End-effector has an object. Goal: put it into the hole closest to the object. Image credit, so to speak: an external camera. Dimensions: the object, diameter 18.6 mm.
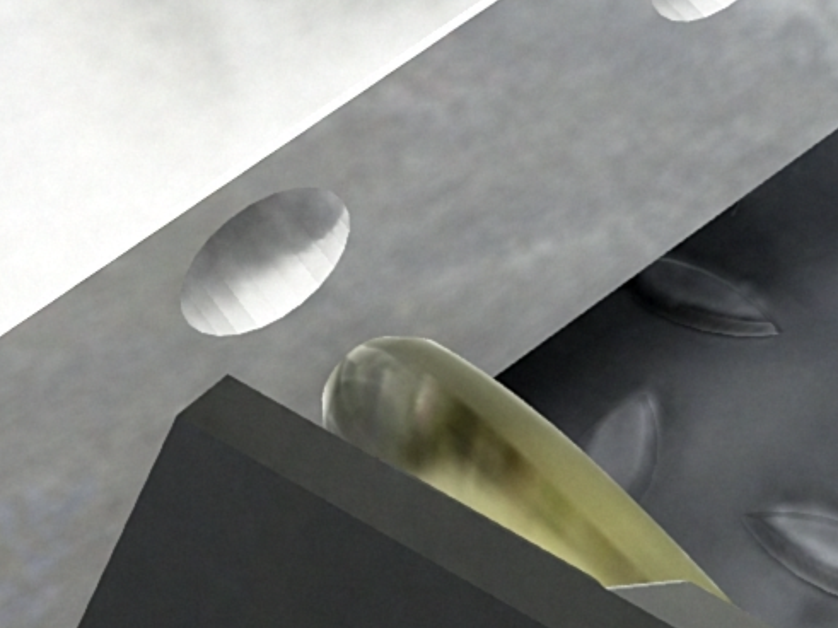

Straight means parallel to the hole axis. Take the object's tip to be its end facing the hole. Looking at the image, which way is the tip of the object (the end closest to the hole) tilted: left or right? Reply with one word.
left

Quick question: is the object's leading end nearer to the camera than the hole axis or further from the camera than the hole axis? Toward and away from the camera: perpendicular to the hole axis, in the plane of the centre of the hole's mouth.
Further

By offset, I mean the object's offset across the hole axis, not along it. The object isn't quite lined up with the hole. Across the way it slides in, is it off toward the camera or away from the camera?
away

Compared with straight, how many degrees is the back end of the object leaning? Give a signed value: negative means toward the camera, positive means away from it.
-4°

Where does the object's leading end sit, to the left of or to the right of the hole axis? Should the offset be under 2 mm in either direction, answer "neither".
neither
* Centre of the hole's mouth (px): (266, 262)
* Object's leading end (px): (363, 378)
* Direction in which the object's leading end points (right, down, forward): [-0.65, -0.49, 0.58]
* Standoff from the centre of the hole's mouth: 15 mm
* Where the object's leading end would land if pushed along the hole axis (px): (285, 280)
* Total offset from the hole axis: 5 mm
